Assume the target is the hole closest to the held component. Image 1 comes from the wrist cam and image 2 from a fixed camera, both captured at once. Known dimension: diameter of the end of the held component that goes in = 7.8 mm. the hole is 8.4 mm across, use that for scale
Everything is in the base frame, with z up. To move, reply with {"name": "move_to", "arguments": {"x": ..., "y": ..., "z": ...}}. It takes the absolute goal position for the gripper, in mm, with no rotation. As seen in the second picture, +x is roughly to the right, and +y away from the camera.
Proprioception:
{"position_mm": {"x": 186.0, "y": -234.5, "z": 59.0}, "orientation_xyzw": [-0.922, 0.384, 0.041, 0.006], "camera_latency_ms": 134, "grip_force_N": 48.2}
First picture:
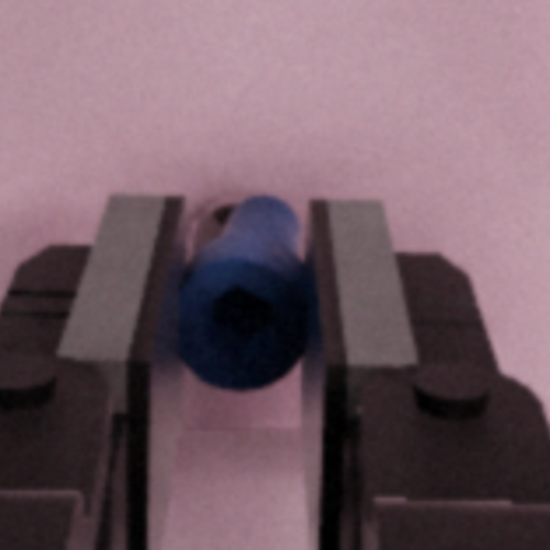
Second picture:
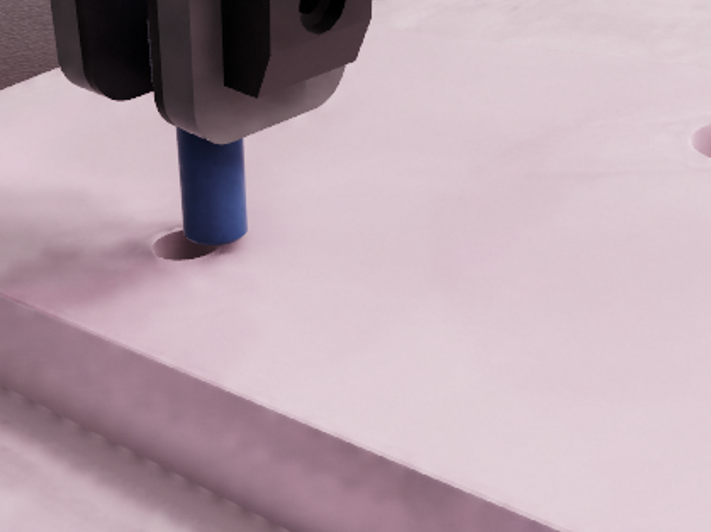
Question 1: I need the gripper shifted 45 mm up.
{"name": "move_to", "arguments": {"x": 186.0, "y": -234.5, "z": 104.0}}
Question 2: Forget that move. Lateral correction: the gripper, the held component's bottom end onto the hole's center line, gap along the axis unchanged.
{"name": "move_to", "arguments": {"x": 182.2, "y": -233.8, "z": 59.0}}
